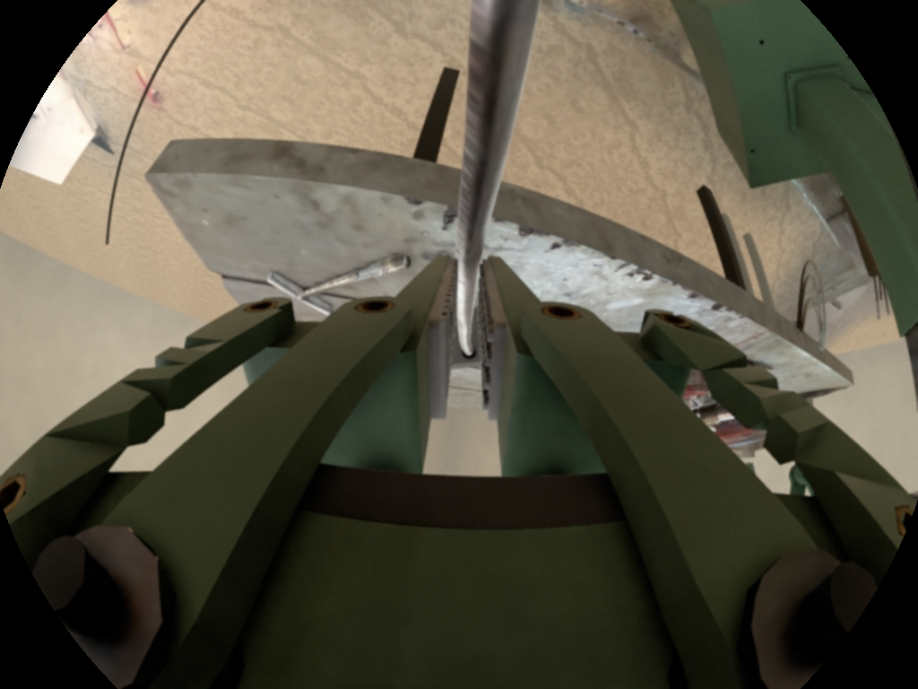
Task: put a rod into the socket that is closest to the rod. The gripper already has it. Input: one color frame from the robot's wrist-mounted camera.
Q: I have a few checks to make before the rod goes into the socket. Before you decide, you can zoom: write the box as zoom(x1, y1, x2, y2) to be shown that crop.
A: zoom(440, 300, 540, 400)
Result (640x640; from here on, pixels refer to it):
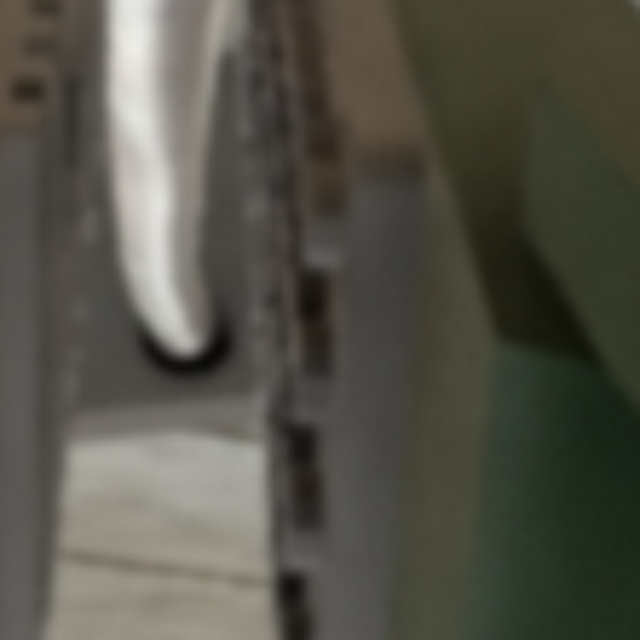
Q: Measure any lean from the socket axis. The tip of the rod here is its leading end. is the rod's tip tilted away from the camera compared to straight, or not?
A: yes
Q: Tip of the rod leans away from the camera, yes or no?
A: Yes
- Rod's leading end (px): [183, 325]
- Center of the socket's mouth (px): [187, 333]
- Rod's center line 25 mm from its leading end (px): [184, 301]
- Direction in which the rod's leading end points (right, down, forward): [0.02, 0.16, 0.99]
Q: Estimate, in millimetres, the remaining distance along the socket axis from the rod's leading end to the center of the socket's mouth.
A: Can't tell exactly from this far: roughly 0 to 17 mm. A closer look would help.
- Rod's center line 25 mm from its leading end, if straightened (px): [182, 272]
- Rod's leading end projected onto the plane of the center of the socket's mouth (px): [183, 328]
